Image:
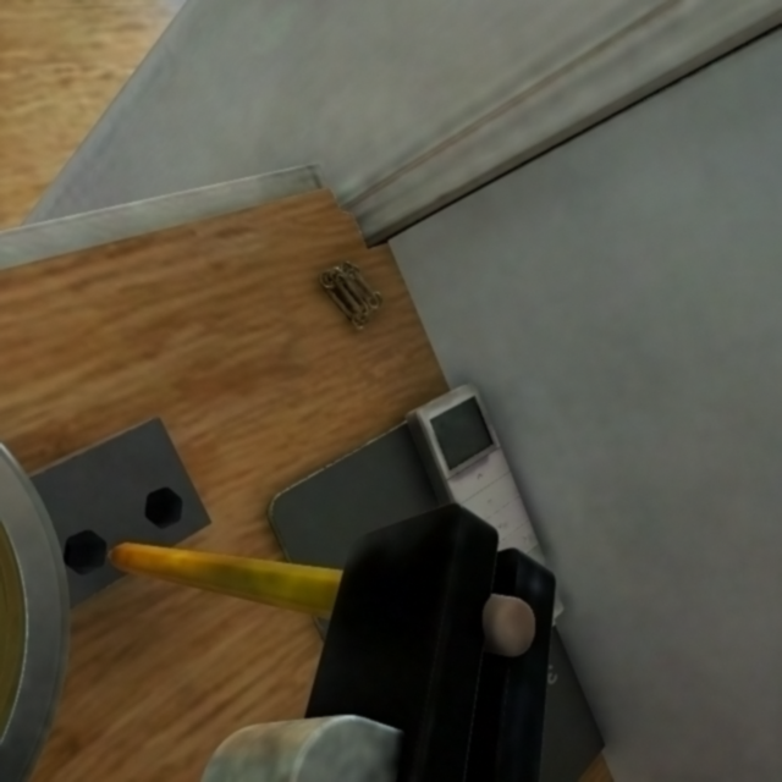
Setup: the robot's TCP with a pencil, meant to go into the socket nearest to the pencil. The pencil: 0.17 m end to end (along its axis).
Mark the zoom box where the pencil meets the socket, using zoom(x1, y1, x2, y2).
zoom(50, 480, 180, 610)
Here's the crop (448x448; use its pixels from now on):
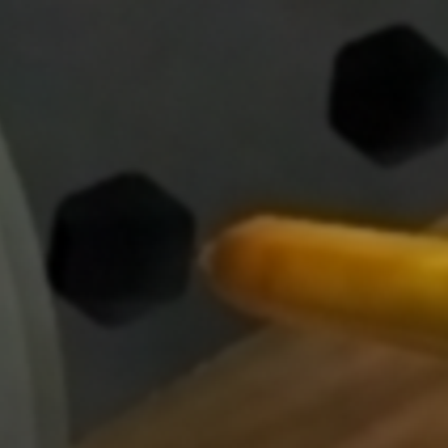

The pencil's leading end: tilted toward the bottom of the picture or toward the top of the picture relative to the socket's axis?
Up

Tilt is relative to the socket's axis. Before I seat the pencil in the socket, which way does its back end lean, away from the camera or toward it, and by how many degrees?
Toward the camera, by 4 degrees.

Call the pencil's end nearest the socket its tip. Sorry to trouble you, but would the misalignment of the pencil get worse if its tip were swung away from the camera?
Yes

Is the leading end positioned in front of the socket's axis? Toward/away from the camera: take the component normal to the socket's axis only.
No

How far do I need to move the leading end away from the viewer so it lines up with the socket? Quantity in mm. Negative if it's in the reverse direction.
-3

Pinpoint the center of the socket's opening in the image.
[122, 249]

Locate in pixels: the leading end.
[197, 254]

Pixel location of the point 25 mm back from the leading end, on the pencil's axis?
[288, 269]

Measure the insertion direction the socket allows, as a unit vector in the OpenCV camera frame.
[-0.62, 0.18, 0.76]

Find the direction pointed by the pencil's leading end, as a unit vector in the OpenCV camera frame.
[-0.57, 0.12, 0.81]

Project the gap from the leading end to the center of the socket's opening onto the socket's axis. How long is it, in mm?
9 mm

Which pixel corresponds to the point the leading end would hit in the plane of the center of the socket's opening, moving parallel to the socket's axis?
[158, 256]

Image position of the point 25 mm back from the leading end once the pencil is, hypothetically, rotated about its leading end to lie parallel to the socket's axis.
[311, 246]

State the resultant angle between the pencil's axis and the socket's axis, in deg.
6
